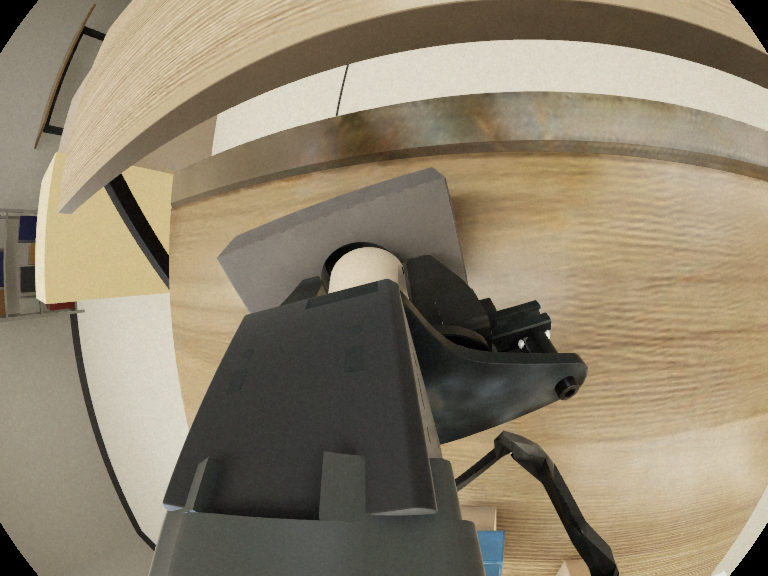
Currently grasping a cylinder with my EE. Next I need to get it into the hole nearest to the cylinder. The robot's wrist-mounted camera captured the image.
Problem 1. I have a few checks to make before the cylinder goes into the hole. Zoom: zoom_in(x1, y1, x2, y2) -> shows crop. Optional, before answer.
zoom_in(270, 210, 450, 390)
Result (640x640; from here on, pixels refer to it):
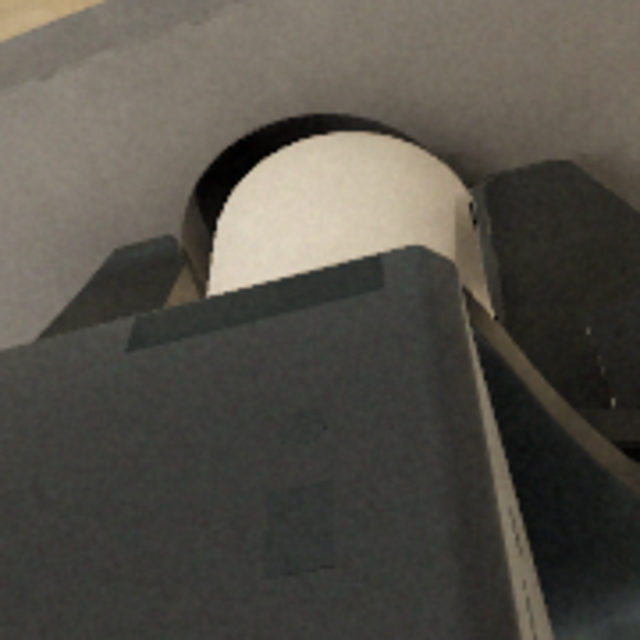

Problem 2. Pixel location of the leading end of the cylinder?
(348, 249)

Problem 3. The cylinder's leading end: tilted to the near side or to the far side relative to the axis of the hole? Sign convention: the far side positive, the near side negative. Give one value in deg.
-1

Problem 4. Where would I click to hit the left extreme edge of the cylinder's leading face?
(215, 253)

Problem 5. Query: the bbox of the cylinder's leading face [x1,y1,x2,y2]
[215, 130, 481, 356]

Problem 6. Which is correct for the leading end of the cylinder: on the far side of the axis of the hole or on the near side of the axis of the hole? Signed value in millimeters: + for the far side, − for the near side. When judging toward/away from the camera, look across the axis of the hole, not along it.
0

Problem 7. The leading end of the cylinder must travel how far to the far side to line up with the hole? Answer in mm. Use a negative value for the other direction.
0

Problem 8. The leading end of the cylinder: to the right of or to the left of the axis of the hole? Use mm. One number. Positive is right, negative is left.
3

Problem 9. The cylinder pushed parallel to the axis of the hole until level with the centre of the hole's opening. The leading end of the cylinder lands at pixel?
(348, 241)

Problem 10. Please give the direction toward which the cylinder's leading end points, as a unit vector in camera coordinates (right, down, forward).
[-0.07, -0.53, 0.84]

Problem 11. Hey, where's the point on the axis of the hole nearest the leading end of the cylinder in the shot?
(324, 251)

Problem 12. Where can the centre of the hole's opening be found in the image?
(324, 243)
